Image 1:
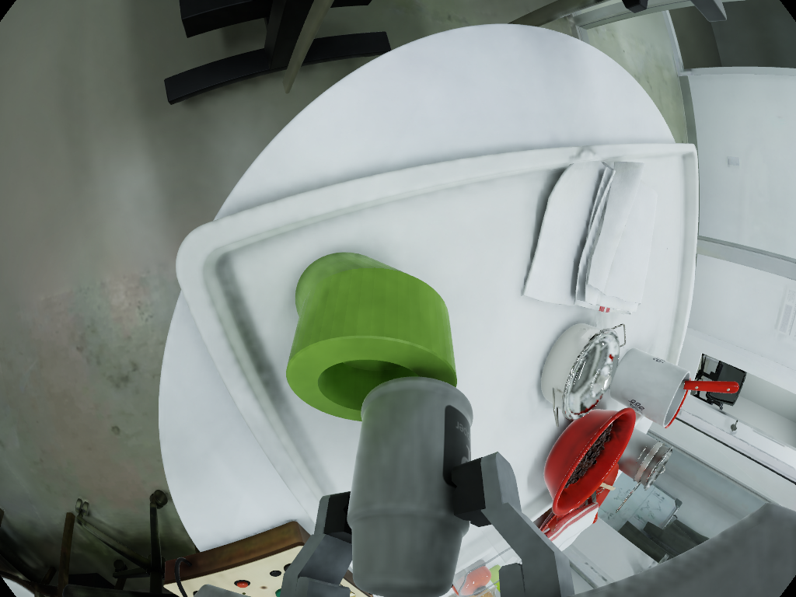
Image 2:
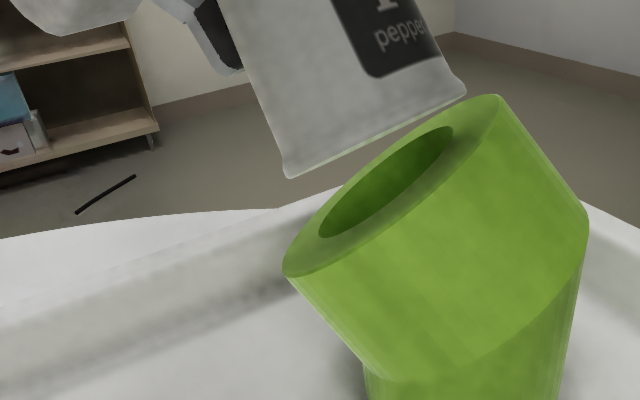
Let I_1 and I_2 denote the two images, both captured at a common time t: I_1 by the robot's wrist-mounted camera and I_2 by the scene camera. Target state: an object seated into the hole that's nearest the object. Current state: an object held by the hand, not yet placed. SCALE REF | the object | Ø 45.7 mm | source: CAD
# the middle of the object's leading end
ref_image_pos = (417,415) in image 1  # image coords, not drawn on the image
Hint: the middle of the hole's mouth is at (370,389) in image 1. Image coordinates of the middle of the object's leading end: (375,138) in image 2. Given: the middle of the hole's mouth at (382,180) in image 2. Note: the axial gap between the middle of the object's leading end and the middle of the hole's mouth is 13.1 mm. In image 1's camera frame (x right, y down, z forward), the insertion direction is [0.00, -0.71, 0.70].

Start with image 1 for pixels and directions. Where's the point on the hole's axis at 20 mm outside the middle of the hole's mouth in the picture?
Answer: (368,431)
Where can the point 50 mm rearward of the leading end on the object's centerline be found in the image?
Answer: (407,528)
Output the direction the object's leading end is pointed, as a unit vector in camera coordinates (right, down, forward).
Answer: [0.10, -0.49, 0.87]
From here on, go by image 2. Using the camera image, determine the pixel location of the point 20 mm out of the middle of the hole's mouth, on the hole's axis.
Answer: (336,125)
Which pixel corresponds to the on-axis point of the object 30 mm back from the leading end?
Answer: (320,21)
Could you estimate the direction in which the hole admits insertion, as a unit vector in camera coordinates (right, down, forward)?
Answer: [0.64, 0.75, 0.16]
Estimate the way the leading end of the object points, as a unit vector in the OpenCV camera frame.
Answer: [0.43, 0.90, 0.04]
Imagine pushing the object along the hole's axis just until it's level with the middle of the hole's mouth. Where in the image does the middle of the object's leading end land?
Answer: (409,180)
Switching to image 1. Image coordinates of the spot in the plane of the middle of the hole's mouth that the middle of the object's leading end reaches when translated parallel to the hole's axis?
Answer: (416,388)
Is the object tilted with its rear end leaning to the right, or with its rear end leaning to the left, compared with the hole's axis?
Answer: left
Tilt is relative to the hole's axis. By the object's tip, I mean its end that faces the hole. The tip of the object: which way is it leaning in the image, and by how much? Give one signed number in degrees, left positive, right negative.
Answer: -6°
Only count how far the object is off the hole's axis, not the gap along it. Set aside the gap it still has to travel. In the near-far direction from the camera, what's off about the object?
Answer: It's too near the camera.
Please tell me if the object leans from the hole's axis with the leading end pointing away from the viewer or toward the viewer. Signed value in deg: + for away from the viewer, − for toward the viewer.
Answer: 16
